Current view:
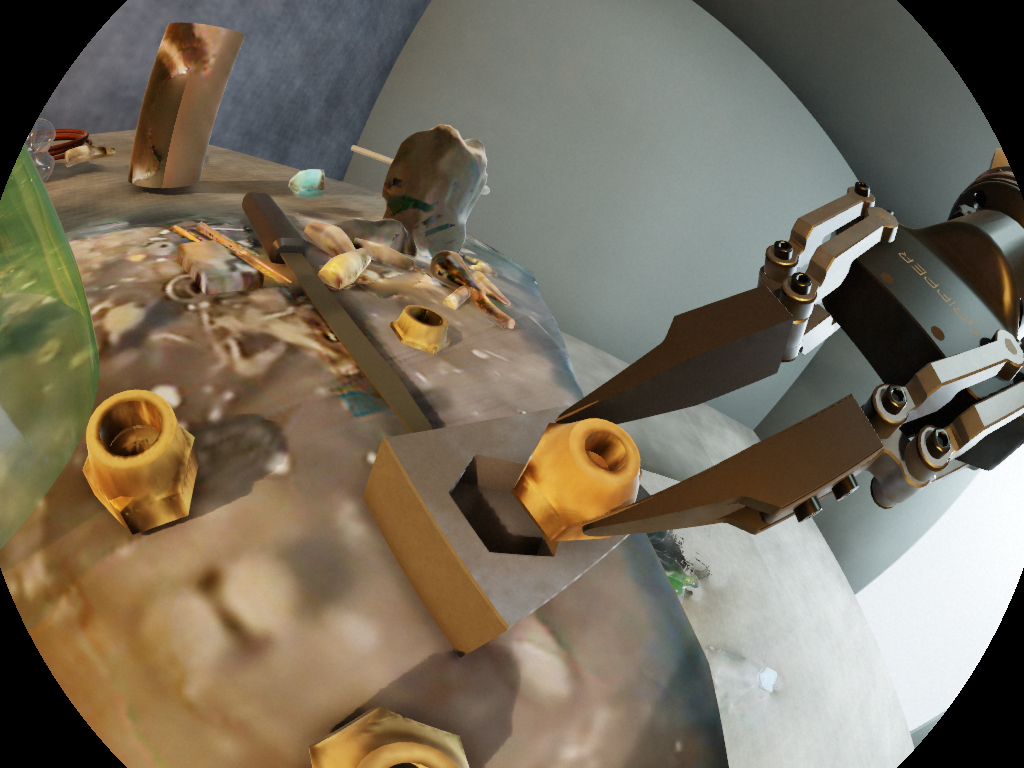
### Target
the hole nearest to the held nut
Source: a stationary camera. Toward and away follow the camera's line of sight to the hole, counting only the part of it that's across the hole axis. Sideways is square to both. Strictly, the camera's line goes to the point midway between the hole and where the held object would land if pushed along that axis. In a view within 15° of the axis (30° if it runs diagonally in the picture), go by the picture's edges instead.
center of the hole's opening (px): (512, 503)
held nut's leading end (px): (570, 492)
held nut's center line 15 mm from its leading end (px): (598, 459)
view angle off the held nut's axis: 35°
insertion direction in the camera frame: [-0.46, 0.75, 0.48]
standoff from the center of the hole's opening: 4.2 mm
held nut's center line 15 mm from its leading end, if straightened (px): (608, 449)
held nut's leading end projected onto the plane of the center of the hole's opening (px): (560, 502)

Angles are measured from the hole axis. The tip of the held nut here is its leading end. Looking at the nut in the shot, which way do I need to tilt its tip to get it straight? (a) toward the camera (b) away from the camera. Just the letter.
a

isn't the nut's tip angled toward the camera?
no

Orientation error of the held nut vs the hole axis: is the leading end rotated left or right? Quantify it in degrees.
right, 2°

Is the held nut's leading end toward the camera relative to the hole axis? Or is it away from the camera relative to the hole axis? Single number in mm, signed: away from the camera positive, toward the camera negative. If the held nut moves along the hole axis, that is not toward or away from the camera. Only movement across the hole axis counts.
+10.9

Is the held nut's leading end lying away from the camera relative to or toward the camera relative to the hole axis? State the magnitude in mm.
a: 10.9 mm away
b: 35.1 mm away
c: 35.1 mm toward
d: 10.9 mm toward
a
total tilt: 18°
